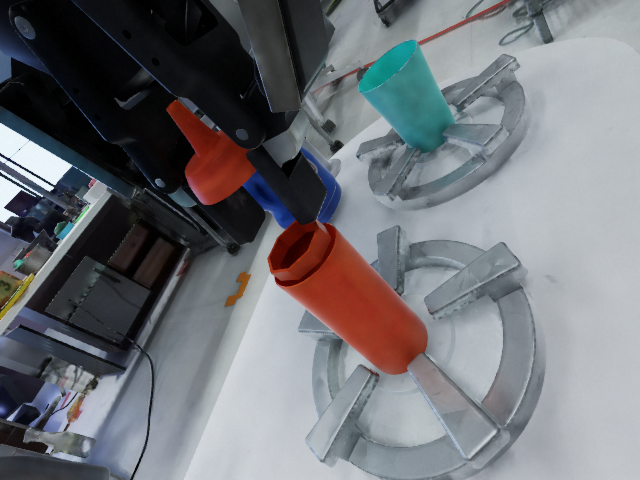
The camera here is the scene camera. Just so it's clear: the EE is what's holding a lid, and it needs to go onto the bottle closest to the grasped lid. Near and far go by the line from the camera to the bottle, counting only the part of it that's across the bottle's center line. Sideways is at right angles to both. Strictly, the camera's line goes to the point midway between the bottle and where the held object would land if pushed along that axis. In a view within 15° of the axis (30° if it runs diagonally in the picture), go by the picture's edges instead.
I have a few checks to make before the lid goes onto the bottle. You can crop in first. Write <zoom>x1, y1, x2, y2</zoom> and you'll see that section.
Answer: <zoom>100, 80, 370, 350</zoom>
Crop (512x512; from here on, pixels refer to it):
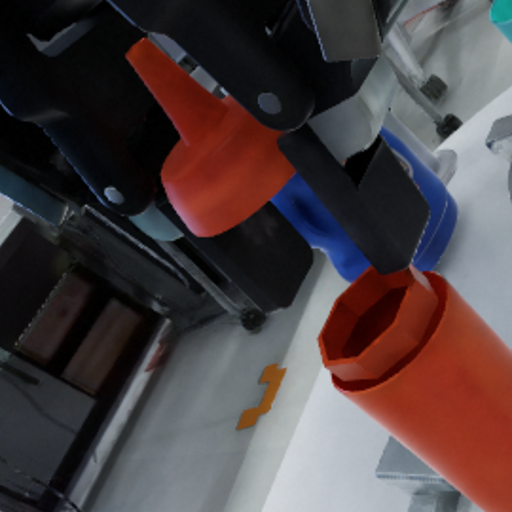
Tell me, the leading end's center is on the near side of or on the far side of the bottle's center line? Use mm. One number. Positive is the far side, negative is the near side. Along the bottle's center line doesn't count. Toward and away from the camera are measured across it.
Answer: 13.6
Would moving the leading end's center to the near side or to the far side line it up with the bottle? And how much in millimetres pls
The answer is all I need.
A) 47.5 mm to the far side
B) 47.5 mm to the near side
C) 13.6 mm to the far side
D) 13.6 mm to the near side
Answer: D
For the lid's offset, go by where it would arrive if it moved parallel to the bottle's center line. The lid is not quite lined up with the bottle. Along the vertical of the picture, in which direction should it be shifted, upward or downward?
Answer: Downward
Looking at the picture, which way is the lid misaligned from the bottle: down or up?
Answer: Up
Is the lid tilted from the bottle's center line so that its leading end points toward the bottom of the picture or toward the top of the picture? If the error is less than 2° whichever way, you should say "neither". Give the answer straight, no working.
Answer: down
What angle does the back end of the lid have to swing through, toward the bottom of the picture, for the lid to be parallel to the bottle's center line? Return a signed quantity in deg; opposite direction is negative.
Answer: 4
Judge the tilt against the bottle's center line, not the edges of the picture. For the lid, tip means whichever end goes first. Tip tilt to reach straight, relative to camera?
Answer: 4° toward the camera.
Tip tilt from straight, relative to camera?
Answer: 4° away from the camera.
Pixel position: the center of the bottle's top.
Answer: (364, 310)
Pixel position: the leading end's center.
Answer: (255, 174)
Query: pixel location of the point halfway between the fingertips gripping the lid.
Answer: (349, 266)
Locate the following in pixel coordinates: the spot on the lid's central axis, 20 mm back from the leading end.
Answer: (181, 102)
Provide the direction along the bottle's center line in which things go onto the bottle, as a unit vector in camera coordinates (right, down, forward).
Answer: [0.65, 0.56, 0.51]
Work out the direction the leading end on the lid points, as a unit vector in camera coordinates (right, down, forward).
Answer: [0.58, 0.58, 0.57]
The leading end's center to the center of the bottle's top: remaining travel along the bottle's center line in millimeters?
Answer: 33.3 mm
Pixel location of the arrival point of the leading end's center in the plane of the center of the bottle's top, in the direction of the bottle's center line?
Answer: (364, 267)
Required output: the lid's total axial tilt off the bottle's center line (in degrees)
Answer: 6
